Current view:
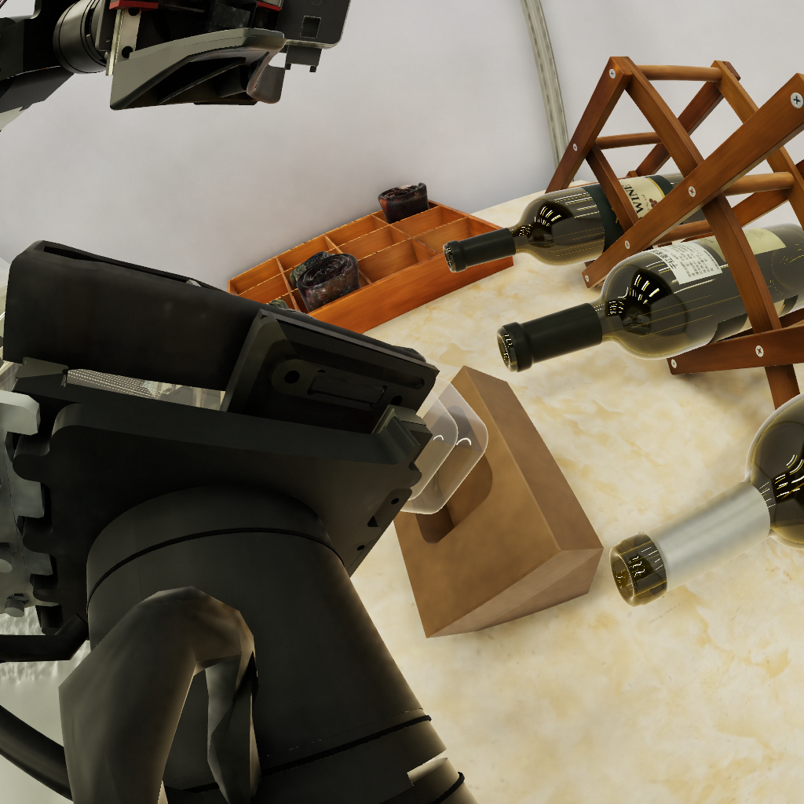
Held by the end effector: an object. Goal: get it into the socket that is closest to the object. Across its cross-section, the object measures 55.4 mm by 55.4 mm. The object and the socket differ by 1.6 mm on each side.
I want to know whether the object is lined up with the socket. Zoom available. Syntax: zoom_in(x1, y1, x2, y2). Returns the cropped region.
zoom_in(220, 250, 580, 610)
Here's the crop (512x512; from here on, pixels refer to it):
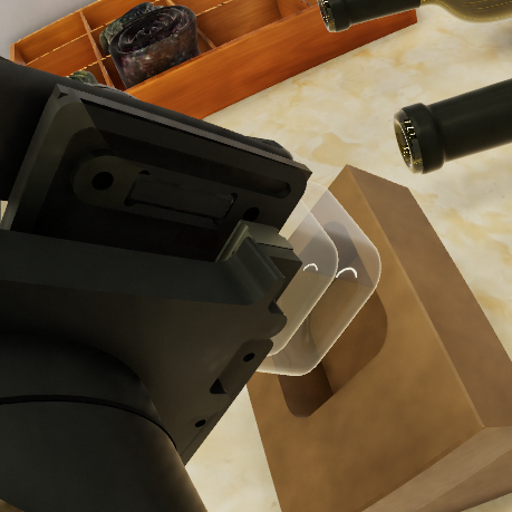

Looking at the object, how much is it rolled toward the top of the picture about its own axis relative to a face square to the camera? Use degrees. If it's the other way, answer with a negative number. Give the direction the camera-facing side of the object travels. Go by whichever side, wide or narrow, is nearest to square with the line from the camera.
-31

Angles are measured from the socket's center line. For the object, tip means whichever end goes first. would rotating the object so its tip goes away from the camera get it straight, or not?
no

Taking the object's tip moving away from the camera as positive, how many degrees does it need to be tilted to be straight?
-3°

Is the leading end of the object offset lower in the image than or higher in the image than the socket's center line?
higher

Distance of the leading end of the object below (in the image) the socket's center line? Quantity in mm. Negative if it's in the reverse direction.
-13.9

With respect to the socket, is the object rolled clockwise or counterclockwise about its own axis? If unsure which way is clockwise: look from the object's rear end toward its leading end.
counterclockwise

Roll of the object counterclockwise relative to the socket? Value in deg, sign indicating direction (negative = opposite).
10

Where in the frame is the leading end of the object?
(314, 280)

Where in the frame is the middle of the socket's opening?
(316, 319)

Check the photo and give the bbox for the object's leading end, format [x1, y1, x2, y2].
[254, 182, 394, 384]

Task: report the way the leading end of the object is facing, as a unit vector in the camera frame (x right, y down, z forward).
[0.80, 0.25, 0.54]

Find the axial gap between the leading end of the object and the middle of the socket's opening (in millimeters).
5.3

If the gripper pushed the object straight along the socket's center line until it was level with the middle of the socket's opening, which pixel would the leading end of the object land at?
(326, 282)
